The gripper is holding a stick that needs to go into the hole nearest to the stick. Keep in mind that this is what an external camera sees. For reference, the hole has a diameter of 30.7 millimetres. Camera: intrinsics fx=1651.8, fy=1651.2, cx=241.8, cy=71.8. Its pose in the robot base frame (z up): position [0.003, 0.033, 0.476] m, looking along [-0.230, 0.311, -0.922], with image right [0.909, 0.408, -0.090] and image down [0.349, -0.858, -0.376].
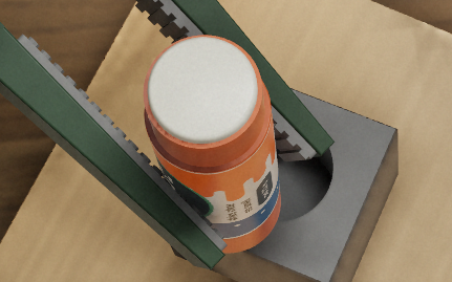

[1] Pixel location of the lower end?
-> (228, 202)

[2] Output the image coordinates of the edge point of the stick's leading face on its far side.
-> (216, 153)

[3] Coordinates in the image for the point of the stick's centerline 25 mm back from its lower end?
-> (222, 176)

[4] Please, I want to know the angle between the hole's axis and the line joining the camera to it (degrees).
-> 19°

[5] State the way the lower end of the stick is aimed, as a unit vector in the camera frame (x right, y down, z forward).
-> [0.05, 0.32, 0.94]

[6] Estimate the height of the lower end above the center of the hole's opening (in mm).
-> 14.2 mm

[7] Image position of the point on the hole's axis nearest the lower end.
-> (272, 150)

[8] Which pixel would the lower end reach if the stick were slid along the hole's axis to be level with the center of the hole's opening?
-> (233, 218)

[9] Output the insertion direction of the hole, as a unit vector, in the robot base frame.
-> [0.00, 0.00, -1.00]

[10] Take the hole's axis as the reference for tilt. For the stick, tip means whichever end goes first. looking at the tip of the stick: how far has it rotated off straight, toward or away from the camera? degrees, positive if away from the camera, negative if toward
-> +4°

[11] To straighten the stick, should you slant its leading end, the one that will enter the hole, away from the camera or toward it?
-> toward

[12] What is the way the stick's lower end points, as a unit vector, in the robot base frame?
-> [-0.06, 0.04, -1.00]

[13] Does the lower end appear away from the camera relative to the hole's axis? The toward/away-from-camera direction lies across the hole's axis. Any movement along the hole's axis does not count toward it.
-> No

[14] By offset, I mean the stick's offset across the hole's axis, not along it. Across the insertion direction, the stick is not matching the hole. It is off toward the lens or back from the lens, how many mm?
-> Toward the lens, 10.7 mm.

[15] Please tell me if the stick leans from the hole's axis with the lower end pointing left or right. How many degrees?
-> Left, 1°

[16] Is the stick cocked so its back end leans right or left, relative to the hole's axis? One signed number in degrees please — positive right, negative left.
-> +1

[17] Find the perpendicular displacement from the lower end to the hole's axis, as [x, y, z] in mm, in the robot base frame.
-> [4.9, 17.4, 0.0]

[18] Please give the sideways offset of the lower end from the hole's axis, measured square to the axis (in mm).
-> 18.1 mm
